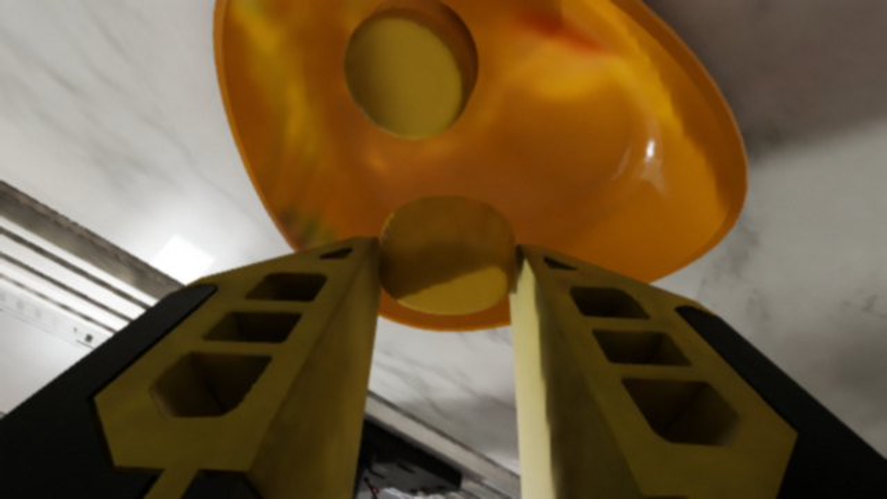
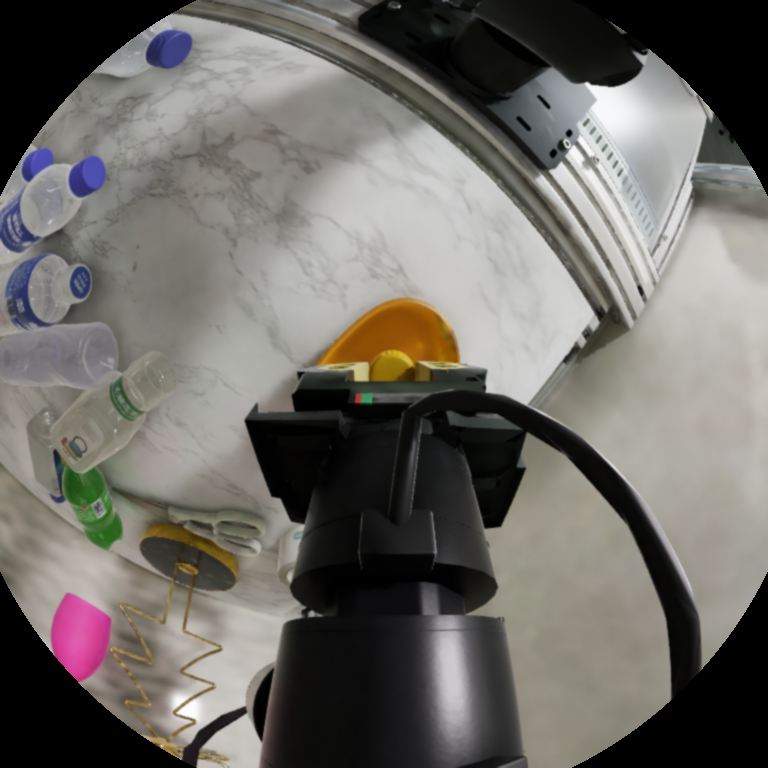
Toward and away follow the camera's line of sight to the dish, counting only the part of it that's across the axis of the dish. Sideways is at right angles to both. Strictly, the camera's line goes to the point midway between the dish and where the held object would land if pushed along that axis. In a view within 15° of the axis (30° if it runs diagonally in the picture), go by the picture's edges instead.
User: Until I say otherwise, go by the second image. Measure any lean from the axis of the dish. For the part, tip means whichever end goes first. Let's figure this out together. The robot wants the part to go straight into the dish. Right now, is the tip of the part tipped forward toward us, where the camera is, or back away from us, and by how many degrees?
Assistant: Back away from us, 11.7 degrees.

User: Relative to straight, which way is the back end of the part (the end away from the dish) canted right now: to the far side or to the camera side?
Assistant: Camera side

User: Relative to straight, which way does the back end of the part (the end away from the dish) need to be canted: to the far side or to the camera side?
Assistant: Far side

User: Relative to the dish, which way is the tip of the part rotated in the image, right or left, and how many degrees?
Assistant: Right, 6.7 degrees

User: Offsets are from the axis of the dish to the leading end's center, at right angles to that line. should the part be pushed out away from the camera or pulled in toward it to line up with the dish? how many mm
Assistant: pushed out away from the camera, 8.1 mm

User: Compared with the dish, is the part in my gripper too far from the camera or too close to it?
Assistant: It's too close to the camera.

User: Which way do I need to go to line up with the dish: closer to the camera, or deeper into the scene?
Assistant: Deeper into the scene.
